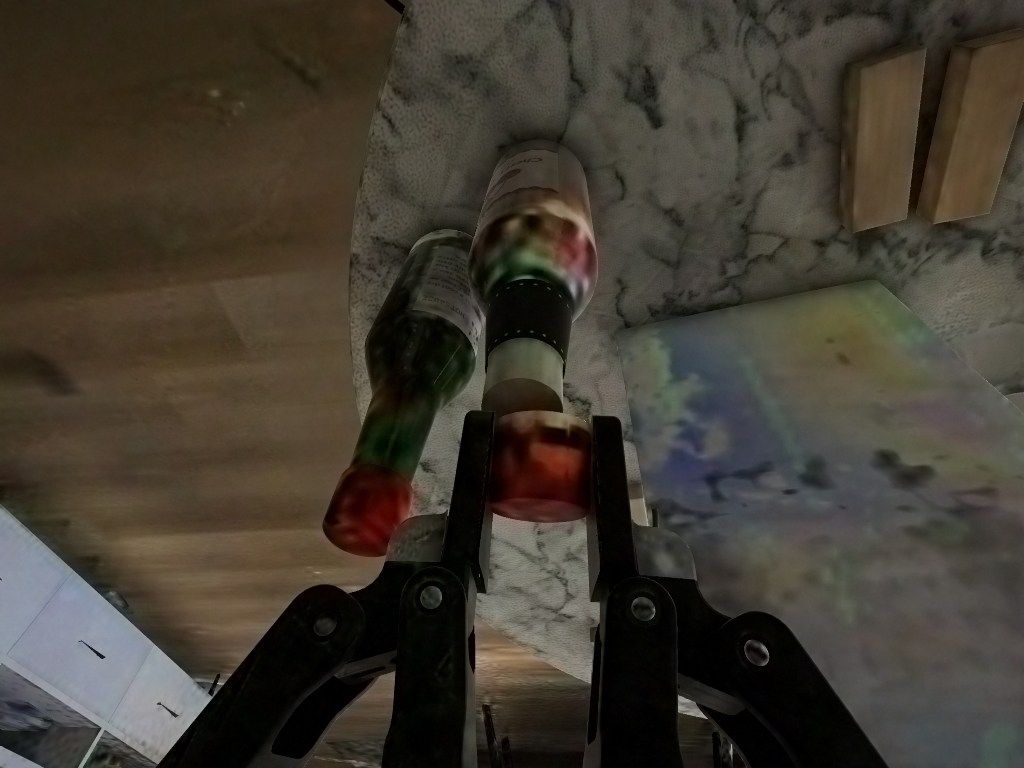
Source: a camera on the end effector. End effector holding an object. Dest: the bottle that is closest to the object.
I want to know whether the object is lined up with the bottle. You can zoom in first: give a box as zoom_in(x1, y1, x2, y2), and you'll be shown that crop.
zoom_in(470, 320, 660, 510)
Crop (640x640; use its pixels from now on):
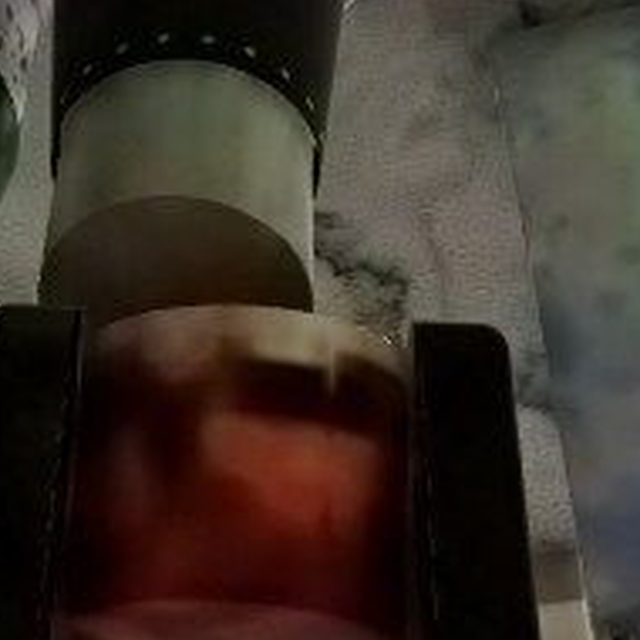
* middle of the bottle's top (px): [174, 305]
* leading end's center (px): [243, 374]
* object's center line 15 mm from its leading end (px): [234, 576]
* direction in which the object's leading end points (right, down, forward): [0.07, -0.89, 0.46]
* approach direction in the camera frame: [0.06, -0.62, 0.78]
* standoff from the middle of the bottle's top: 7.9 mm
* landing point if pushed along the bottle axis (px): [245, 303]

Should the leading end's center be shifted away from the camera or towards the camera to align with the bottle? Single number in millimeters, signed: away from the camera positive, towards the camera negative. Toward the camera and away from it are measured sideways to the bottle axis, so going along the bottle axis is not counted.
0.5

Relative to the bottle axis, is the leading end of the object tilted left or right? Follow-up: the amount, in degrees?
0°

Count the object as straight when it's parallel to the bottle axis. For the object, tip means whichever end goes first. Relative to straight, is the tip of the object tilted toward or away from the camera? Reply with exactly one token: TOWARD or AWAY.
TOWARD

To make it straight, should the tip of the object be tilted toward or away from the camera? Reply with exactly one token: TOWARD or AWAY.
AWAY
